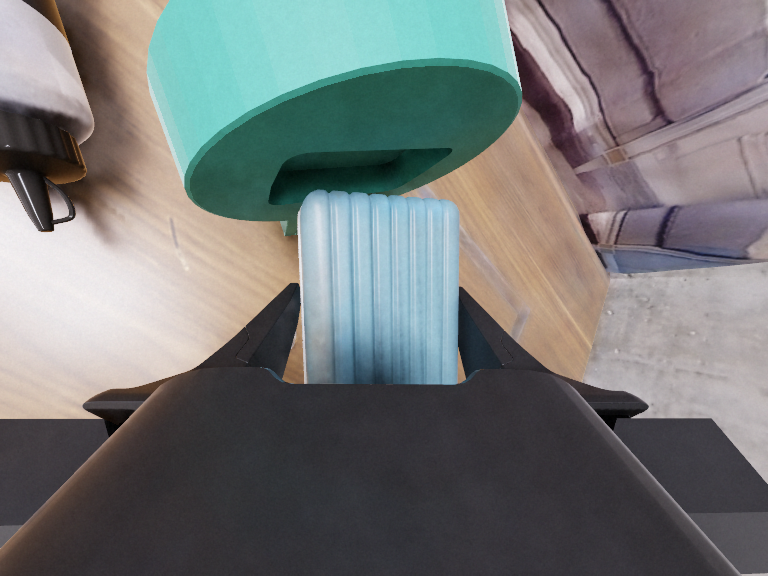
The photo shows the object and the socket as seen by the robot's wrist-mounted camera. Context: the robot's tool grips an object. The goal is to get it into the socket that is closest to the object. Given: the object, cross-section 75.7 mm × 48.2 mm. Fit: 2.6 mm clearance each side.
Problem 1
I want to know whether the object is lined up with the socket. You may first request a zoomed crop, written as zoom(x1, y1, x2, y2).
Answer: zoom(180, 70, 550, 440)
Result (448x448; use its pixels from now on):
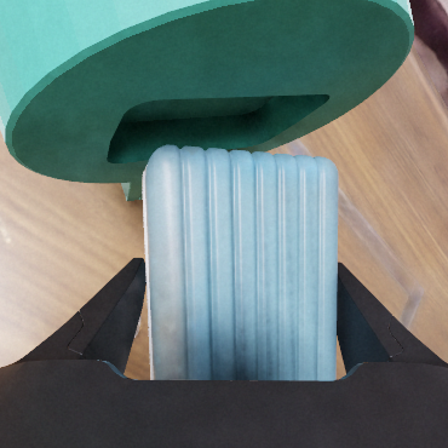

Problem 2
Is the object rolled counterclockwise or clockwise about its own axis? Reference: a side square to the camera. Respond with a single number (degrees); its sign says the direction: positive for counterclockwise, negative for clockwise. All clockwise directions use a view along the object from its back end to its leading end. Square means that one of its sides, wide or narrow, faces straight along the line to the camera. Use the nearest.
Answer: -18

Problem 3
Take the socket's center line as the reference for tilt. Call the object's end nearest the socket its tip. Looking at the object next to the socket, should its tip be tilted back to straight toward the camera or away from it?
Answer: Its tip should be tilted back toward the camera.

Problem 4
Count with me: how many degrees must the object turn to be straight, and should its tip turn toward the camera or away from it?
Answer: 2 degrees, toward the camera.

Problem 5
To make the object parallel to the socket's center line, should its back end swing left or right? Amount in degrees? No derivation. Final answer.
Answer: Right, 15 deg

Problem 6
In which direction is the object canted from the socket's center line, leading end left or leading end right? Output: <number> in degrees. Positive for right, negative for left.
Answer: 15

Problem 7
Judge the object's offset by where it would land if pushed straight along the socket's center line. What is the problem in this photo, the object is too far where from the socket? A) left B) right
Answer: B

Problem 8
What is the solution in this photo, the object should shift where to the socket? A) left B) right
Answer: A

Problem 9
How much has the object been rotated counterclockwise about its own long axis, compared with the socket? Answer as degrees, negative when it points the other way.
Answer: 12

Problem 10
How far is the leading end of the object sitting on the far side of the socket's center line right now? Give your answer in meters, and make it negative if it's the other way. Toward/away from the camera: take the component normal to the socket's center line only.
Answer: 0.008

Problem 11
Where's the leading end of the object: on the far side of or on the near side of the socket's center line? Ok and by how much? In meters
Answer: Far side, 0.008 m
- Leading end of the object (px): [236, 159]
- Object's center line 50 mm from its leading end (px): [238, 278]
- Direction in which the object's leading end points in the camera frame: [-0.01, -1.00, -0.09]
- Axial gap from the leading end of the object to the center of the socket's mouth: 0.010 m
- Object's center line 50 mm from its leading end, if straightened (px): [267, 273]
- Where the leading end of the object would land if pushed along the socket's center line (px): [229, 134]
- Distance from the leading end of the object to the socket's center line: 0.009 m
